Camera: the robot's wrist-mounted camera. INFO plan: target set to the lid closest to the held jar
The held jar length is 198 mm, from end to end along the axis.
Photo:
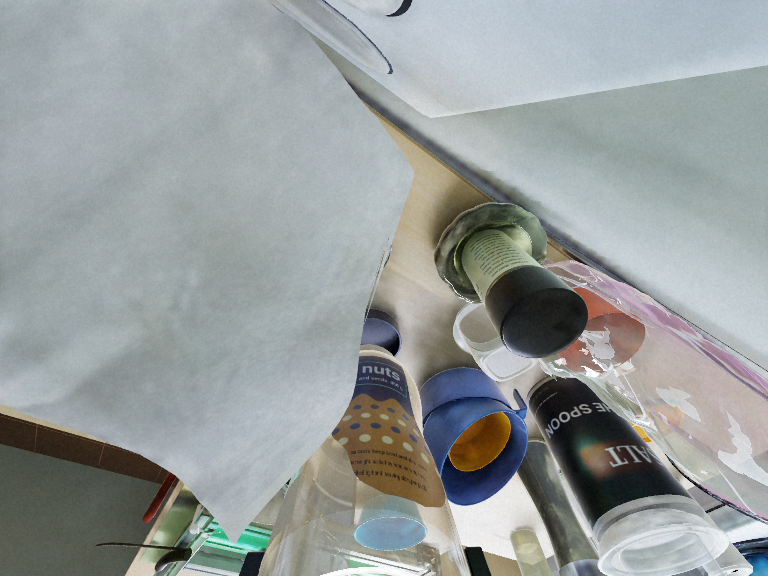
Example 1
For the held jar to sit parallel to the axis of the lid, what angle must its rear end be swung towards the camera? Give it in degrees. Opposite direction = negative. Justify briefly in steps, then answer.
Leading end at (368, 373)
50 mm back along its center line: (367, 401)
If it were straight, that would be at (366, 418)
The difference has a component of 14.3 px towards the camera
At about 0.82 px/mm, that's 14.3 / 0.82 = 17.4 mm
Its rear end leans asin(17.4 / 50) = 20° that way, so its leading end points away from the camera
Final answer: -20
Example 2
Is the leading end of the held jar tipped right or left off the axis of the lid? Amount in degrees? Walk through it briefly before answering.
Leading end at (368, 373)
50 mm back along its center line: (367, 401)
If it were straight, that would be at (366, 418)
The difference has a component of 0.4 px right
At about 1.22 px/mm, that's 0.4 / 1.22 = 0.3 mm
Its rear end leans asin(0.3 / 50) = 0° that way
Final answer: 0°
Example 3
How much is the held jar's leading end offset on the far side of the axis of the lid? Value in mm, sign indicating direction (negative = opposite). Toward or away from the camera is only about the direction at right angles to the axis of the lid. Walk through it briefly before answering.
Leading end at (368, 373), lid at (369, 343)
Gap along the axis ≈ 26.5 mm
Pushed straight in, it lands at (369, 355)
Its miss has a component of 11.6 px away from the camera
Scale that way ≈ 0.74 px/mm
Offset = 11.6 / 0.74 = 15.7 mm
Final answer: 15.7
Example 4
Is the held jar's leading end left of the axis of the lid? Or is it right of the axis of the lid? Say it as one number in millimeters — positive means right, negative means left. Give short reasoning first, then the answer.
Leading end at (368, 373), lid at (369, 343)
Gap along the axis ≈ 26.5 mm
Pushed straight in, it lands at (369, 355)
Its miss has a component of 0.4 px left
Scale that way ≈ 0.96 px/mm
Offset = 0.4 / 0.96 = 0.4 mm
Final answer: -0.4
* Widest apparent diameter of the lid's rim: 60 px
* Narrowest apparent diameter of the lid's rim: 47 px
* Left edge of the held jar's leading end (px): (336, 373)
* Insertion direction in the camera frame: [-0.02, -0.49, 0.87]
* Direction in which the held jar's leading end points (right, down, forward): [-0.04, -0.15, 0.99]
